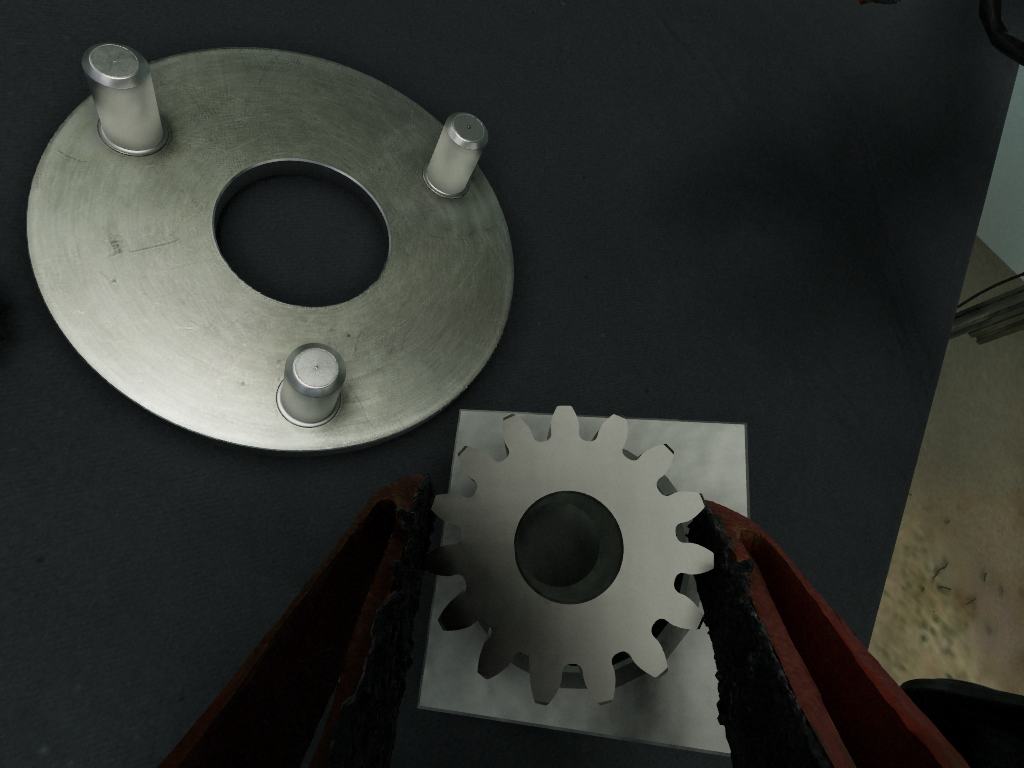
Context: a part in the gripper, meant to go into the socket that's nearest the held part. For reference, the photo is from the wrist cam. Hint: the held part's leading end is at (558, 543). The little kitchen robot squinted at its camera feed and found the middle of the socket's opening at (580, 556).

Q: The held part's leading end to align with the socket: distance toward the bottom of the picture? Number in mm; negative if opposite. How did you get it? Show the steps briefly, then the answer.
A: Leading end at (558, 543), socket at (580, 556)
Gap along the axis ≈ 14.8 mm
Pushed straight in, it lands at (565, 551)
Its miss has a component of 5.4 px toward the top of the picture
Scale that way ≈ 4.97 px/mm
Offset = 5.4 / 4.97 = 1.1 mm
=> 1.1
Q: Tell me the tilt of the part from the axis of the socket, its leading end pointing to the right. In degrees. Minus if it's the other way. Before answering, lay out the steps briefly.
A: Leading end at (558, 543)
20 mm back along its center line: (566, 545)
If it were straight, that would be at (545, 529)
The difference has a component of 19.9 px to the right
At about 6.47 px/mm, that's 19.9 / 6.47 = 3.1 mm
Its tail end leans asin(3.1 / 20) = 9° that way, so its leading end points to the left
=> -9
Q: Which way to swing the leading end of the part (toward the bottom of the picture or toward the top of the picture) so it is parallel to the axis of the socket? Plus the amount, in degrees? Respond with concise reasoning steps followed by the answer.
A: Leading end at (558, 543)
20 mm back along its center line: (566, 545)
If it were straight, that would be at (545, 529)
The difference has a component of 16.0 px toward the bottom of the picture
At about 6.66 px/mm, that's 16.0 / 6.66 = 2.4 mm
Its tail end leans asin(2.4 / 20) = 7° that way, so its leading end points toward the top of the picture
=> 7 degrees down
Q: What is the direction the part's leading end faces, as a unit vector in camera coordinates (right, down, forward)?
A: [0.02, 0.25, 0.97]
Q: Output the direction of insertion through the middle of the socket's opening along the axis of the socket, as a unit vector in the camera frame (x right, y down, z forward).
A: [0.17, 0.36, 0.92]
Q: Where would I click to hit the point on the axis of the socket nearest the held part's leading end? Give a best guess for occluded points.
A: (575, 549)
